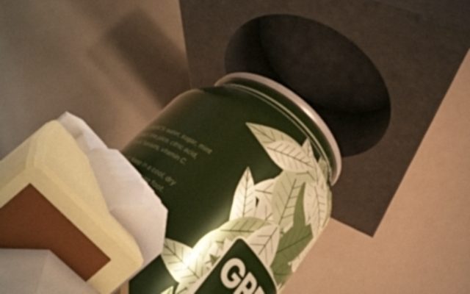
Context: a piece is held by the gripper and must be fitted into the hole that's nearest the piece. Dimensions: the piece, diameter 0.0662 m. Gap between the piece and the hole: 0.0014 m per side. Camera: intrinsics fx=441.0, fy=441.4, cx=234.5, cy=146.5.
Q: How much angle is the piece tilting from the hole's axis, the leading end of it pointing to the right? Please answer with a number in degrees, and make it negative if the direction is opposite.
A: 5.3

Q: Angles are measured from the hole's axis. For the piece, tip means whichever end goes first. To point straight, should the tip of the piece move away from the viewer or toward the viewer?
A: away
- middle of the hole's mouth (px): (300, 94)
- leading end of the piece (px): (273, 133)
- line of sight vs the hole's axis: 48.6°
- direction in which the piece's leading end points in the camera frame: [0.60, -0.67, 0.44]
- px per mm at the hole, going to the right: 2.6
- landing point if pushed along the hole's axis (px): (301, 93)
